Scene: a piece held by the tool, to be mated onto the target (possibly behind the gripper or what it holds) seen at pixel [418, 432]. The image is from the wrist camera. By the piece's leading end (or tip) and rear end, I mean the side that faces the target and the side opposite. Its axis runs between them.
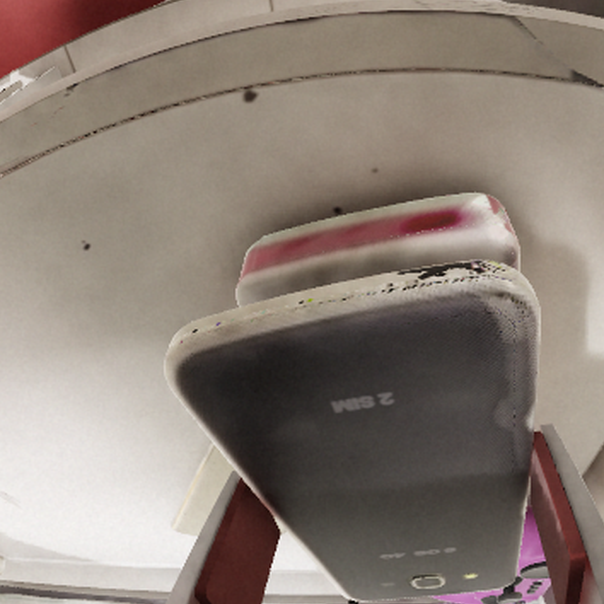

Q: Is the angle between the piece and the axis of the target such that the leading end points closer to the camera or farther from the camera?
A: farther
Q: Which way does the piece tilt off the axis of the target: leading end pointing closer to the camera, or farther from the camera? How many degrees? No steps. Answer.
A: 6° farther
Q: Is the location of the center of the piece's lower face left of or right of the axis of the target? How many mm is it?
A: 6.8 mm left
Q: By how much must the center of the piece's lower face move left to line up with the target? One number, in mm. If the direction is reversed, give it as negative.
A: -6.8
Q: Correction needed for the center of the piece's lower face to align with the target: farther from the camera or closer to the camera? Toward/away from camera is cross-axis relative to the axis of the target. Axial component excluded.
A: farther
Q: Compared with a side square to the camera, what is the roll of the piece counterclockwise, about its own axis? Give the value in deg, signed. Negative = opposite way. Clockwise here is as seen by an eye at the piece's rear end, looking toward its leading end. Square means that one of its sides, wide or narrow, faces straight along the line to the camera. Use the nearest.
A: +9
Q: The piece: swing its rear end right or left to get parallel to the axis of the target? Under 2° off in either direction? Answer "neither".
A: neither
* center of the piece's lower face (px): [400, 493]
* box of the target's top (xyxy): [238, 250, 510, 516]
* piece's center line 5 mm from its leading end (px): [400, 508]
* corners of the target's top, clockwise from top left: [238, 302], [510, 250], [508, 503], [376, 516]
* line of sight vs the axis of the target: 58°
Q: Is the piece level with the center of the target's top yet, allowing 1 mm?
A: no
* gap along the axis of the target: 32.0 mm
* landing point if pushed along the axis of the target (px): [397, 402]
